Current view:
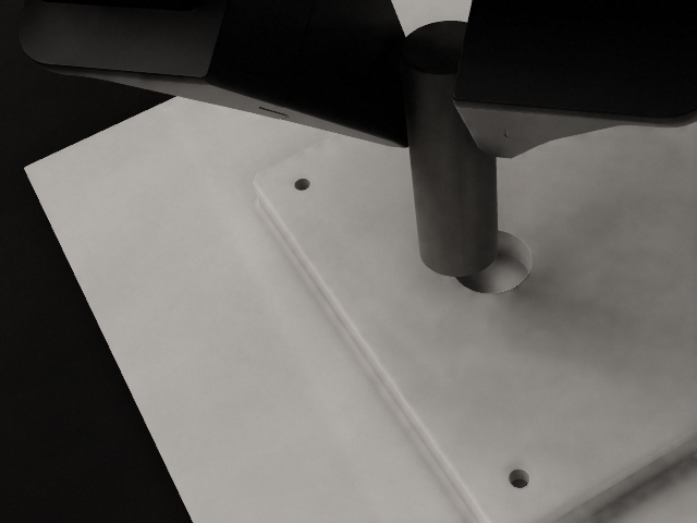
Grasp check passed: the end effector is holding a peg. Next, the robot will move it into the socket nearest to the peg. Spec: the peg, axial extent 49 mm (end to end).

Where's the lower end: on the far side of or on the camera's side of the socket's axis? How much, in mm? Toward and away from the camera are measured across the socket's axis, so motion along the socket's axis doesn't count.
camera's side, 6.9 mm

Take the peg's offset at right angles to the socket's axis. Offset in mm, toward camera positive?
6.9 mm

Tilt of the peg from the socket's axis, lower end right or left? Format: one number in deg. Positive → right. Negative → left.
-1

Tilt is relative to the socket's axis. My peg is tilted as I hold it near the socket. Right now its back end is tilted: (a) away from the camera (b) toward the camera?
a

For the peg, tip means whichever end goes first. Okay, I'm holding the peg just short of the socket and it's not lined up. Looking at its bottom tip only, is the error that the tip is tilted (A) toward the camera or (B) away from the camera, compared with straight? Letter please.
A
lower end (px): [458, 250]
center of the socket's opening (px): [490, 260]
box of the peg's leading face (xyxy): [419, 223, 498, 278]
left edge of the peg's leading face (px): [419, 252]
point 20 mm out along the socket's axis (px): [487, 199]
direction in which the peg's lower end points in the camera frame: [0.12, 0.70, 0.70]
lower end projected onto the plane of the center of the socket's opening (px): [462, 288]
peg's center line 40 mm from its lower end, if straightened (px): [445, 106]
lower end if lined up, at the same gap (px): [488, 221]
